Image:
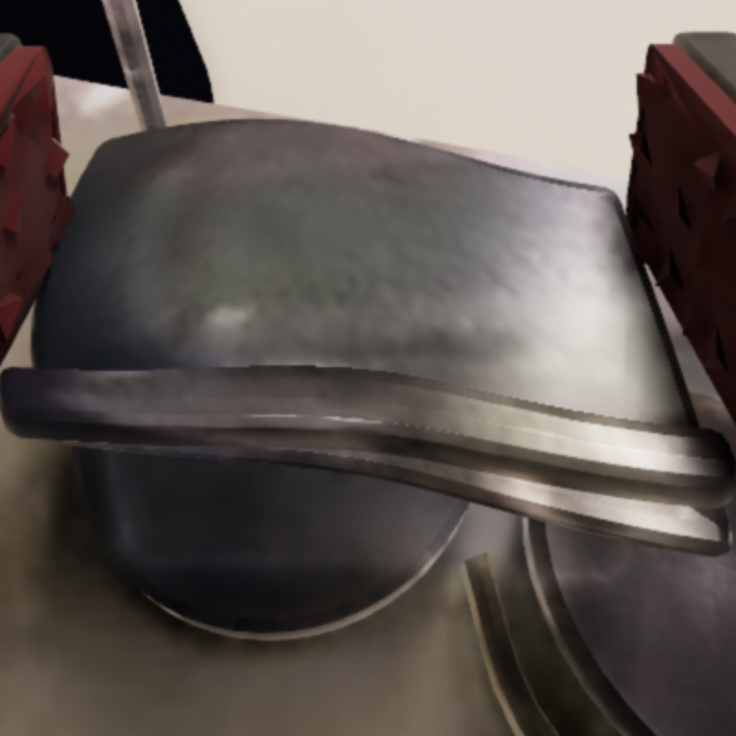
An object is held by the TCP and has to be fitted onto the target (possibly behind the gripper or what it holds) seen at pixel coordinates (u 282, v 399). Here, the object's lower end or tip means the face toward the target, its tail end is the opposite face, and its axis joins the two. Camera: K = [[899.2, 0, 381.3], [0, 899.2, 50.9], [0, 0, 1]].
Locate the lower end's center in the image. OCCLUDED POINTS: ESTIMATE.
[362, 289]
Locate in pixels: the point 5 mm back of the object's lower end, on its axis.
[362, 248]
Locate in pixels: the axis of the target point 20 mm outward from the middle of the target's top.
[266, 320]
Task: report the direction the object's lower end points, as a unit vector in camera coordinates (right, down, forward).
[-0.02, 0.78, 0.62]
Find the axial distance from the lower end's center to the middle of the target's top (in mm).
26 mm
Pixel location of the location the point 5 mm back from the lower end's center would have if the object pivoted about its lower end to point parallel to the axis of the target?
[362, 260]
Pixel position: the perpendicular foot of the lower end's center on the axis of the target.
[260, 289]
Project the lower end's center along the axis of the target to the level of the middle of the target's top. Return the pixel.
[361, 400]
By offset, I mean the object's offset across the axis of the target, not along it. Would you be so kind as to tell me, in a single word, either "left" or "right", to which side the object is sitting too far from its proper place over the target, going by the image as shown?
right
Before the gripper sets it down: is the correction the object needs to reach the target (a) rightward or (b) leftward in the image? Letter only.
b
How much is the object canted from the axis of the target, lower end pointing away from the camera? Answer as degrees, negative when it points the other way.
-12
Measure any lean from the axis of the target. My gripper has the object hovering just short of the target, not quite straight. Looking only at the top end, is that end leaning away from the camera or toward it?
Away from the camera.
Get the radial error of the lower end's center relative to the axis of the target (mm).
8 mm
